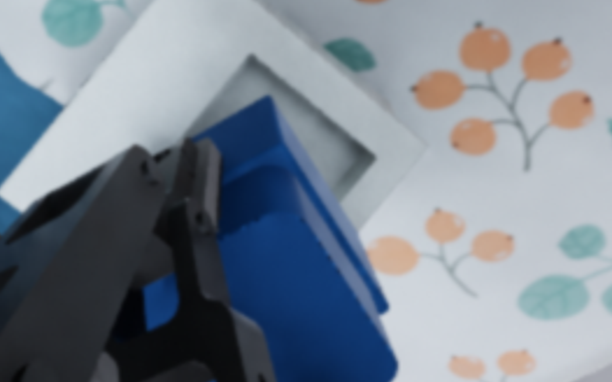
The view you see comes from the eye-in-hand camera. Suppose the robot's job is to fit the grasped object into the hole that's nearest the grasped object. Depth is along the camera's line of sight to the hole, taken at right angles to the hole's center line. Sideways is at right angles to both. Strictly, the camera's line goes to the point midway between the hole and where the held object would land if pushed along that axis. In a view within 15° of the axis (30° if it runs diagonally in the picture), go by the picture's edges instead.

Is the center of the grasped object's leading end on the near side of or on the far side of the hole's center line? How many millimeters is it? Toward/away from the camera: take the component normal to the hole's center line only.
far side, 4.4 mm

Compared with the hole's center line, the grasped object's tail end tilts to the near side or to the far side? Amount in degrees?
far side, 8°

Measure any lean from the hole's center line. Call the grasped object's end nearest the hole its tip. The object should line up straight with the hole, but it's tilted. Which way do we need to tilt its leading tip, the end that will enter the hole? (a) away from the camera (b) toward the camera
a

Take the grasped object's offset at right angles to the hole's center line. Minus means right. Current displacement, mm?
13.0 mm

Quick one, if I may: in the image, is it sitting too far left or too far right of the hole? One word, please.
left

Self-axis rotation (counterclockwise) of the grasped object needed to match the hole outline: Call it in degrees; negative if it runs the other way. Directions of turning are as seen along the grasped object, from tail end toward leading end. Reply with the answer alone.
+18

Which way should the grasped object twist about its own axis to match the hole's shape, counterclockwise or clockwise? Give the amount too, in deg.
counterclockwise, 18°

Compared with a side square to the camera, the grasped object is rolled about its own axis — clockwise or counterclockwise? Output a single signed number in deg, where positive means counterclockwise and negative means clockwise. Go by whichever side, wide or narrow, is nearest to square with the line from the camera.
+28

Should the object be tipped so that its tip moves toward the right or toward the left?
Its tip should move toward the left.

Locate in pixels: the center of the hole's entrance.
(261,171)

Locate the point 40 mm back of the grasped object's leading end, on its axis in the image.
(243,288)

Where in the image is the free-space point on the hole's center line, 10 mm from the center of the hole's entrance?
(266,180)

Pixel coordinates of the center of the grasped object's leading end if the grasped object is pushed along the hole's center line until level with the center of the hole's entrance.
(234,195)
